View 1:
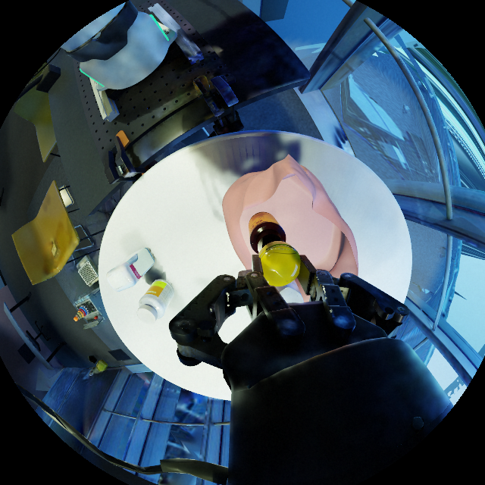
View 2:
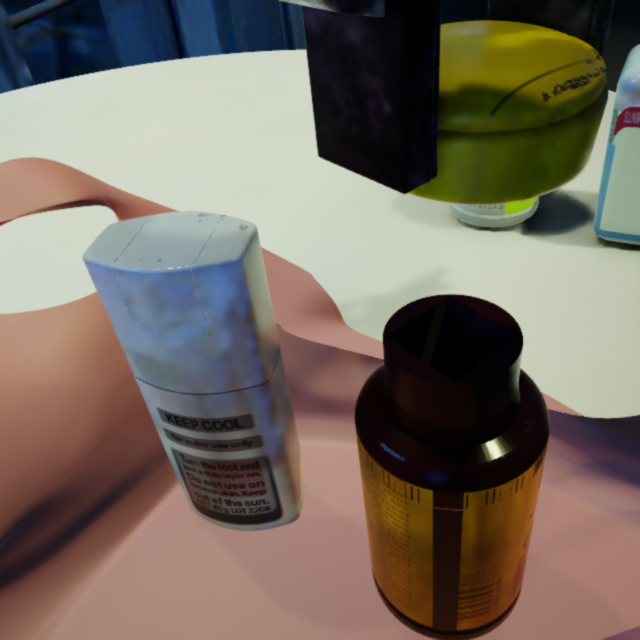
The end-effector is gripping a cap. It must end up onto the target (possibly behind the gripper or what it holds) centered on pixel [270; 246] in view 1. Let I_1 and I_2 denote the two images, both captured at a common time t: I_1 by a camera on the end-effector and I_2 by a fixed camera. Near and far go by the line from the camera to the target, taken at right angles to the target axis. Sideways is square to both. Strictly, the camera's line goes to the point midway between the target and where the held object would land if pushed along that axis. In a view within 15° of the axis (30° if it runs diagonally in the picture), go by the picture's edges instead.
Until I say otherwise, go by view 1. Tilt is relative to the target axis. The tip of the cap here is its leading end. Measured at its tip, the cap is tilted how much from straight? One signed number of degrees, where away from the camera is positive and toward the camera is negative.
+3°
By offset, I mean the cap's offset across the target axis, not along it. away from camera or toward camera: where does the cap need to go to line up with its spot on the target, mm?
away from camera, 3.2 mm
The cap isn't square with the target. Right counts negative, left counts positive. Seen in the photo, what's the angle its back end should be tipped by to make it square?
3°
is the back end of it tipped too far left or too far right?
right
